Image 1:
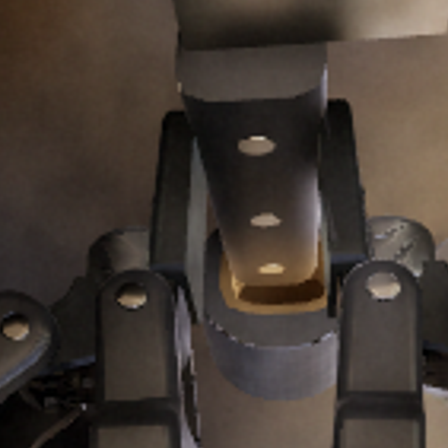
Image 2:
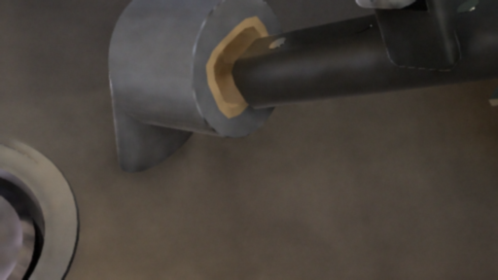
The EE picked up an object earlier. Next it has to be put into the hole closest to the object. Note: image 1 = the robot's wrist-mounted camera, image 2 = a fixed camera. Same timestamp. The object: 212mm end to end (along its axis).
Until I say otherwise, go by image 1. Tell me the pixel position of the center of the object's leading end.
(273, 254)
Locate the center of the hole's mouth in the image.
(280, 271)
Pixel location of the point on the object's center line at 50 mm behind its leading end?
(264, 193)
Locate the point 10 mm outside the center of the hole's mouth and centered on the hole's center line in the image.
(279, 255)
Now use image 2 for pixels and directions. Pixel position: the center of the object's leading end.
(258, 72)
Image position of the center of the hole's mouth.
(242, 66)
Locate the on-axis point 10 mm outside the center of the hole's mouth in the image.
(263, 68)
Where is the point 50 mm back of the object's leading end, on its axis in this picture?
(359, 55)
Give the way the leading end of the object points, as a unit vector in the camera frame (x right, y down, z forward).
[-0.66, 0.06, 0.75]
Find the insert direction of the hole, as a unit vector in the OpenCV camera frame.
[-0.76, -0.13, 0.64]
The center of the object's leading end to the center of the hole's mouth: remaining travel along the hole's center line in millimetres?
4.6 mm
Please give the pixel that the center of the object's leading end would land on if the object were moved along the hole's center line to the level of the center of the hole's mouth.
(248, 71)
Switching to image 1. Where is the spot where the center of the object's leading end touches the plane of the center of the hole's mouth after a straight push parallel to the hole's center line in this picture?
(273, 261)
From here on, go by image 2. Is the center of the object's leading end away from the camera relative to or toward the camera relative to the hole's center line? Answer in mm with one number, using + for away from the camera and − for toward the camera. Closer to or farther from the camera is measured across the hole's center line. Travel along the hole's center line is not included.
3.9
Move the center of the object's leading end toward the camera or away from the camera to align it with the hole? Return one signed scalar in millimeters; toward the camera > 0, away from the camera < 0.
3.9
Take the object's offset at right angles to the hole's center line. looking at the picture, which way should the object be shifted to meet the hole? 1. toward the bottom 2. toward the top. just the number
2
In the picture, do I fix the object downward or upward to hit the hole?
Fix it upward in the picture.
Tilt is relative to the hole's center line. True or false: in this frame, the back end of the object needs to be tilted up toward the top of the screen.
False
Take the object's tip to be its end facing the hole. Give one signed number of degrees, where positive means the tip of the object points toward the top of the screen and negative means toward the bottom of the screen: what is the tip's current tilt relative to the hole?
-11
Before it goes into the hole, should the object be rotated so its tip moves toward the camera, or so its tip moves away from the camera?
It should be rotated so its tip moves toward the camera.
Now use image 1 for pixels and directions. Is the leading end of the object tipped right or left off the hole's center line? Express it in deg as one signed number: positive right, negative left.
1
